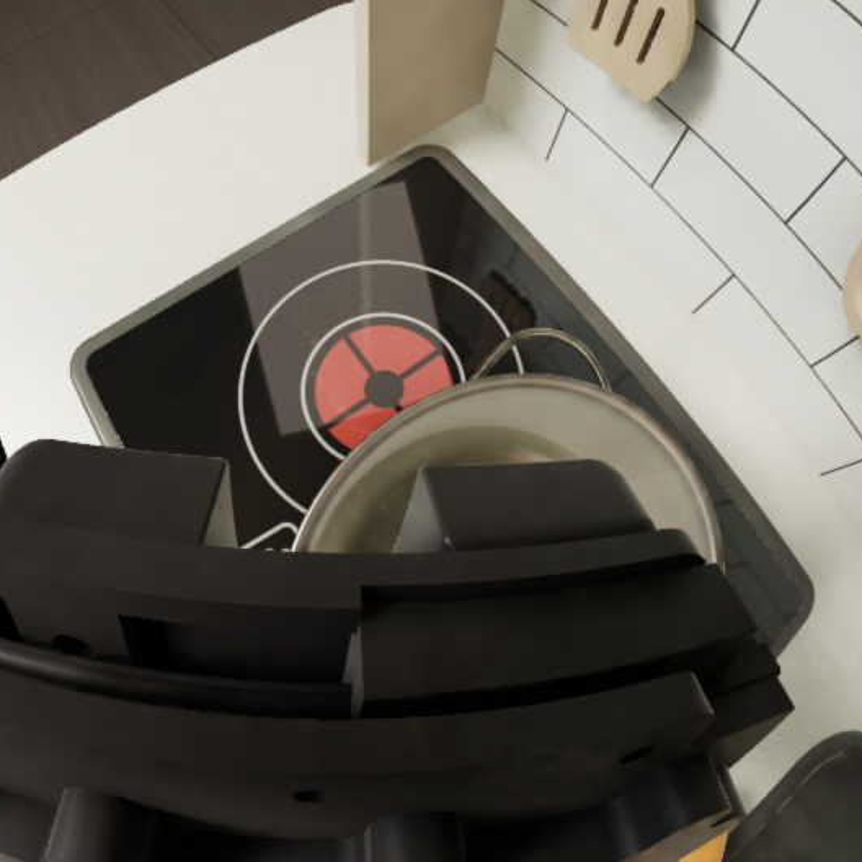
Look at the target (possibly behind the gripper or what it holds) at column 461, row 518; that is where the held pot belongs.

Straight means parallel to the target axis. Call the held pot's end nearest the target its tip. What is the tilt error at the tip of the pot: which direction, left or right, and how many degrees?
Left, 5°

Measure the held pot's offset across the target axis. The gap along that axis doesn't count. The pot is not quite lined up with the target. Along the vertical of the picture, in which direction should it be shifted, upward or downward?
Upward

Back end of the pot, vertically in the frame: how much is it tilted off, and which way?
3°, down
